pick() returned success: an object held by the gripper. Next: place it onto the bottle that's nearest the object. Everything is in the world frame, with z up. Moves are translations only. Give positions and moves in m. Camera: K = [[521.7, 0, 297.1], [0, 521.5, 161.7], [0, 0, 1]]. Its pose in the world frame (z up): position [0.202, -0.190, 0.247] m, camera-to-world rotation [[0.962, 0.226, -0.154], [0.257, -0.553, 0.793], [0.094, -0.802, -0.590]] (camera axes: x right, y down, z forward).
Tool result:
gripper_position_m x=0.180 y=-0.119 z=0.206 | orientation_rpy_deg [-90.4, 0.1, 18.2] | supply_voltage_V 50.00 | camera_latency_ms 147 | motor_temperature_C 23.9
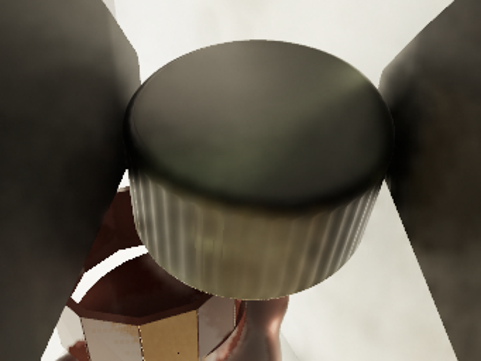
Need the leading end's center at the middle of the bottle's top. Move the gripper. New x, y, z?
x=0.163 y=-0.125 z=0.195
